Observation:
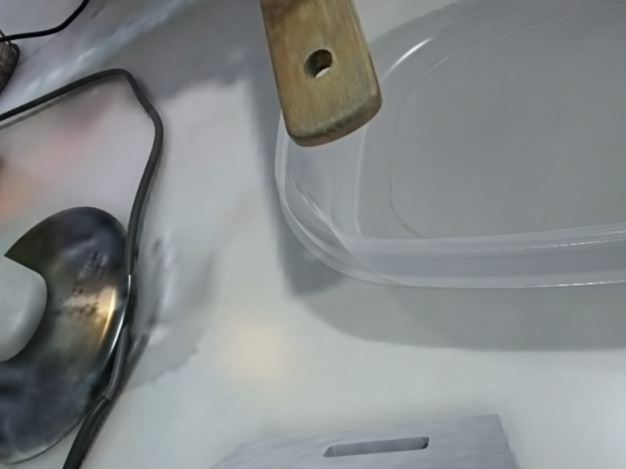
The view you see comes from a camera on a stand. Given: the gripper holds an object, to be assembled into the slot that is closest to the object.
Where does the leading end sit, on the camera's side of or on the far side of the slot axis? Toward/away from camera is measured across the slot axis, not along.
Camera's side
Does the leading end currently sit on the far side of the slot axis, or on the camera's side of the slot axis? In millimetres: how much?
3.7 mm to the camera's side
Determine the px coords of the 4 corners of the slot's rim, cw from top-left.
(329,445), (429,435), (427,449), (320,457)
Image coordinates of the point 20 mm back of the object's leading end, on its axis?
(322,70)
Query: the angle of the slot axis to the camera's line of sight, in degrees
73
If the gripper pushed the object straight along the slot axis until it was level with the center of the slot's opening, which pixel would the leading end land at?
(422,444)
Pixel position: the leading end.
(338,133)
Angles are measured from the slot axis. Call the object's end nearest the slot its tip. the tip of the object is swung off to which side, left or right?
left
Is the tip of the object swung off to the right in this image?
No.
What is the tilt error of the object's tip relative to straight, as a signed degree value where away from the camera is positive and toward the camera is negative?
-12°
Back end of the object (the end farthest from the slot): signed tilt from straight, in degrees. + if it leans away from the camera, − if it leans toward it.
12°
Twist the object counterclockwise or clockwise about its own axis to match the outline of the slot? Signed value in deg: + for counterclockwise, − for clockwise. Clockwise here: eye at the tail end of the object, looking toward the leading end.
0
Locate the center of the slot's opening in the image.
(374,447)
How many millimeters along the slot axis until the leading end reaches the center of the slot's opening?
82.1 mm
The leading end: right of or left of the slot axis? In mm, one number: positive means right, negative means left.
11.6
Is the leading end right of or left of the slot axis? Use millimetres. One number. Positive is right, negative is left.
11.6
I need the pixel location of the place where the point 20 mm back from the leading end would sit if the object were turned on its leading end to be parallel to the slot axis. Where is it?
(318,61)
